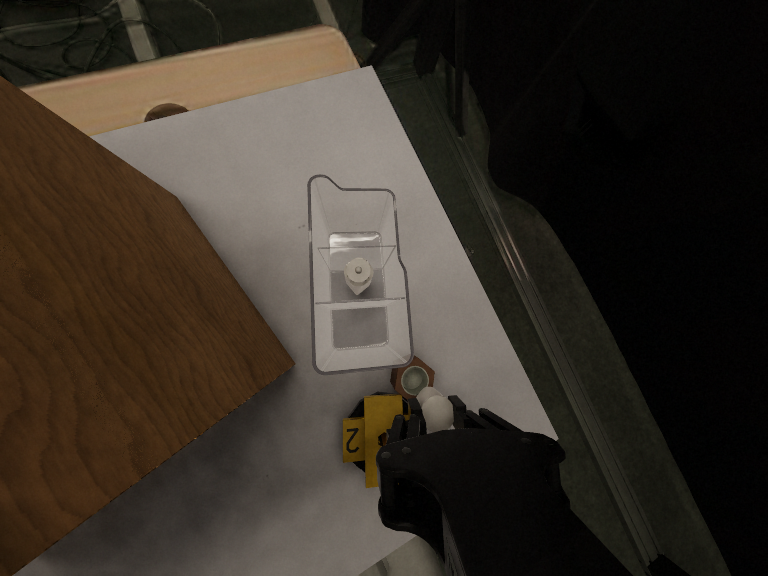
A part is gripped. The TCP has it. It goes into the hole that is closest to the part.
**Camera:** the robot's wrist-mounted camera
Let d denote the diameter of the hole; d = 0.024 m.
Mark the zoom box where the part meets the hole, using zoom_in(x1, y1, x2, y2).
zoom_in(370, 340, 470, 440)
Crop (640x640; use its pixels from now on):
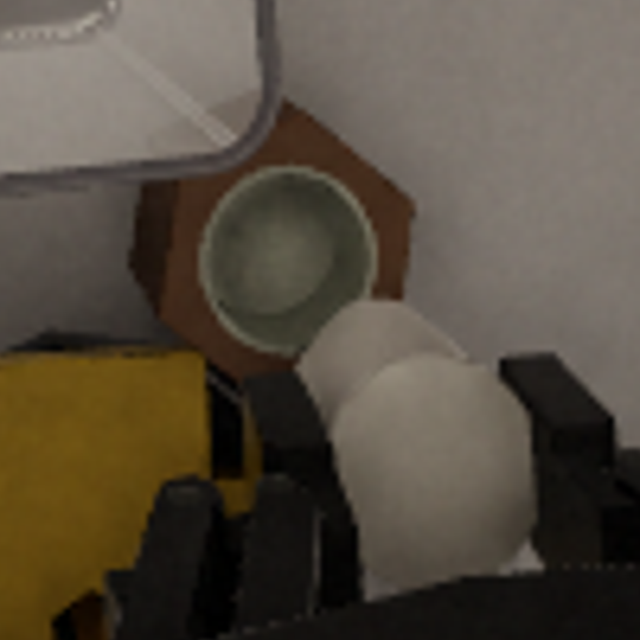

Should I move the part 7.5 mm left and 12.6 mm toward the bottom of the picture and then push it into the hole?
No. That move goes the wrong way. Tilt the part's back end 5° right, pivoting on its leading end. Move the part 7.5 mm left and 12.6 mm toward the top of the picture. Then slide it straight in.

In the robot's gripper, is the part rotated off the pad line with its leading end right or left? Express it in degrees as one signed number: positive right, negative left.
0

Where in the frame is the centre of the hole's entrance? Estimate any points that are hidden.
x=289, y=259

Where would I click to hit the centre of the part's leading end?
x=380, y=391

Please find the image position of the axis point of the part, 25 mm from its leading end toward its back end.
x=431, y=469

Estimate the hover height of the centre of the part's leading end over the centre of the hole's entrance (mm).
17.3 mm

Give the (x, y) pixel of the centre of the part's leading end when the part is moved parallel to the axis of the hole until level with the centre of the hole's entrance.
x=341, y=348
